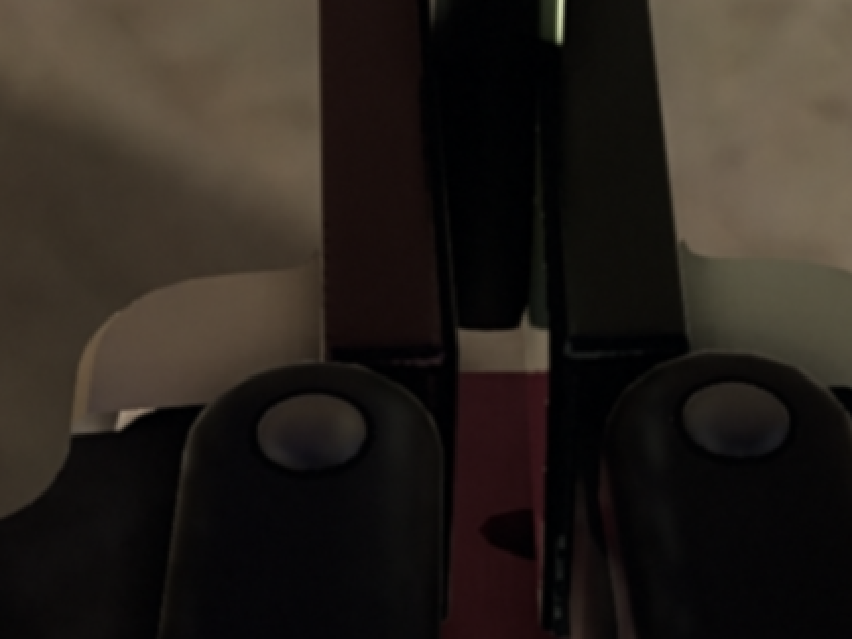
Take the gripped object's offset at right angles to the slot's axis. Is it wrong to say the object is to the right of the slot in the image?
Yes

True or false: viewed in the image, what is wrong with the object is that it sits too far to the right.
False

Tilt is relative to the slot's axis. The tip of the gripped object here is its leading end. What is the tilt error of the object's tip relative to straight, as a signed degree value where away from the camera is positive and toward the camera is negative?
+6°

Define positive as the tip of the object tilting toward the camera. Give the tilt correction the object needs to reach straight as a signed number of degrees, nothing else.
6

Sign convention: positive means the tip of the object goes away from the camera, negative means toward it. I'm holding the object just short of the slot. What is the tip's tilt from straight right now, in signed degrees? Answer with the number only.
6

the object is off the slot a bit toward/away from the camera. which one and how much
toward, 3 mm
